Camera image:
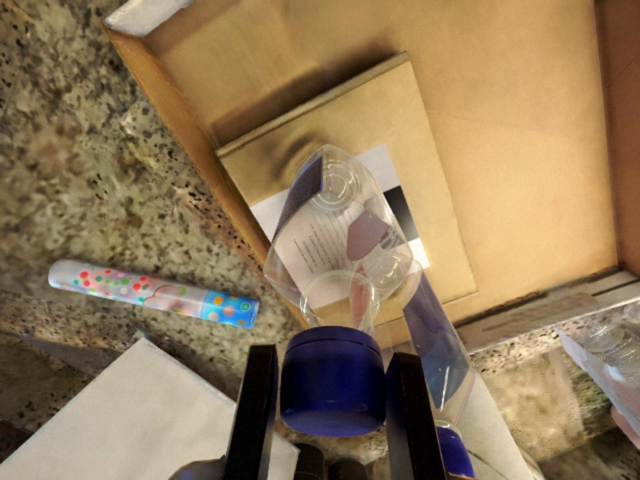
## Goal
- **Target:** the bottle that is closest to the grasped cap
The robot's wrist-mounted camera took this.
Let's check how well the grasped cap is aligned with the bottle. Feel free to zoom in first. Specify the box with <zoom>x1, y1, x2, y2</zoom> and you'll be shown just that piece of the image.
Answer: <zoom>210, 220, 420, 430</zoom>
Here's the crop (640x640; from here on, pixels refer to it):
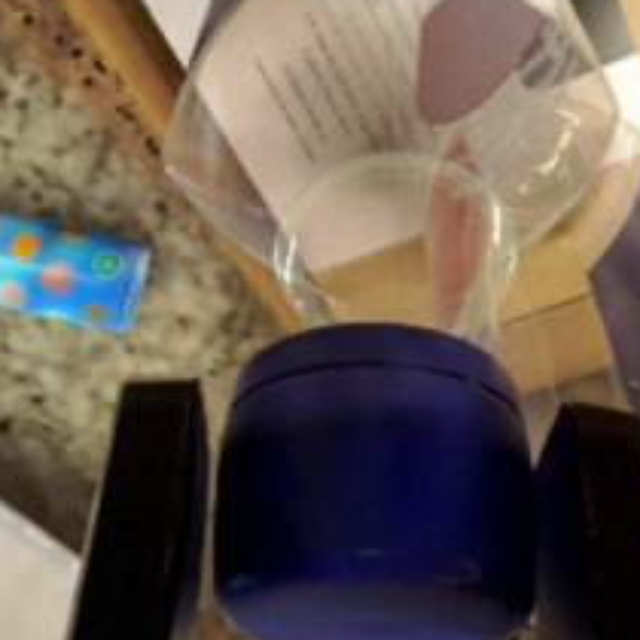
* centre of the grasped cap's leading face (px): [374, 392]
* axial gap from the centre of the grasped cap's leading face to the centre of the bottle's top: 7.6 mm
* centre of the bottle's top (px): [400, 363]
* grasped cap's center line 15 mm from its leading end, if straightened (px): [377, 517]
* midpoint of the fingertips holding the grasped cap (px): [381, 427]
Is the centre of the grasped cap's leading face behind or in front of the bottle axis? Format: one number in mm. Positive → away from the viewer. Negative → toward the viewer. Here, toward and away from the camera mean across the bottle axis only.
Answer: -3.5
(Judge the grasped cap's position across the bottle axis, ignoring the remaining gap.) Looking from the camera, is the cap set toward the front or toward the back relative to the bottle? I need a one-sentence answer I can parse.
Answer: It is set toward the front.
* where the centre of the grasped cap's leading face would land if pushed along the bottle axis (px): [373, 340]
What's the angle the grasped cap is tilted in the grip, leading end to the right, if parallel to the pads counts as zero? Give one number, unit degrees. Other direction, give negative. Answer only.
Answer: -1
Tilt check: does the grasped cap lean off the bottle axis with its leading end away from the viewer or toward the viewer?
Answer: toward
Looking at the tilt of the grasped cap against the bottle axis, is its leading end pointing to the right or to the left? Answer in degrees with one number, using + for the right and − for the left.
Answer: +2
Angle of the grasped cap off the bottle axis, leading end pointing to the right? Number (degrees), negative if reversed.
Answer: +2
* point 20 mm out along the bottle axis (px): [410, 517]
